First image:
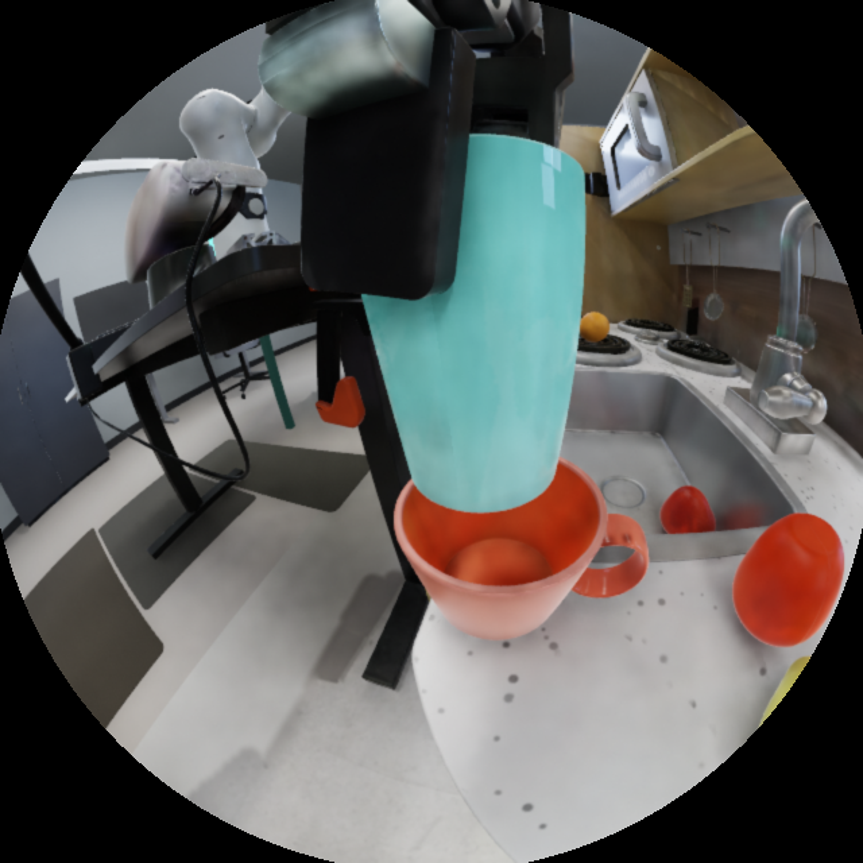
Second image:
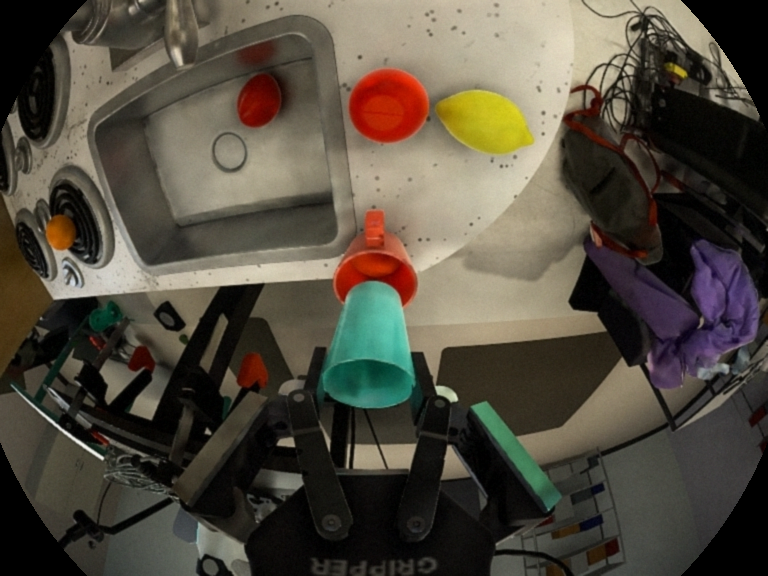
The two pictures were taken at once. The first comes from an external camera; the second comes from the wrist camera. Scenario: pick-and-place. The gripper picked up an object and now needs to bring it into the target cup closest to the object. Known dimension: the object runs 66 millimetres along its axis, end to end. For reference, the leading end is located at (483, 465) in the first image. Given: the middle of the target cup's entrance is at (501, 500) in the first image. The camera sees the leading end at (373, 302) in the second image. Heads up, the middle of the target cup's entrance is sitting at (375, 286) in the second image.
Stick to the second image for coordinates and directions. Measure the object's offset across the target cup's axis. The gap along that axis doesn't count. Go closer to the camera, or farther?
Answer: Closer.
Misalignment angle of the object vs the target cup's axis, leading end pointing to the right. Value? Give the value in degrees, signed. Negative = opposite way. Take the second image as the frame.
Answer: 0
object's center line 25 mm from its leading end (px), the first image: (478, 370)
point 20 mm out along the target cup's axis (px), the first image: (501, 435)
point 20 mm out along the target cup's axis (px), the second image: (374, 306)
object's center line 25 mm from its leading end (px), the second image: (371, 329)
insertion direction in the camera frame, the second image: [0.01, -0.63, 0.78]
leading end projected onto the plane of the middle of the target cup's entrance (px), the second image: (373, 292)
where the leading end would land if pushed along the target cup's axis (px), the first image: (484, 495)
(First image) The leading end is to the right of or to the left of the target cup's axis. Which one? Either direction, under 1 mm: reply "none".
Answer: left
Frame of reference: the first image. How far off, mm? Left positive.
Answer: 5 mm
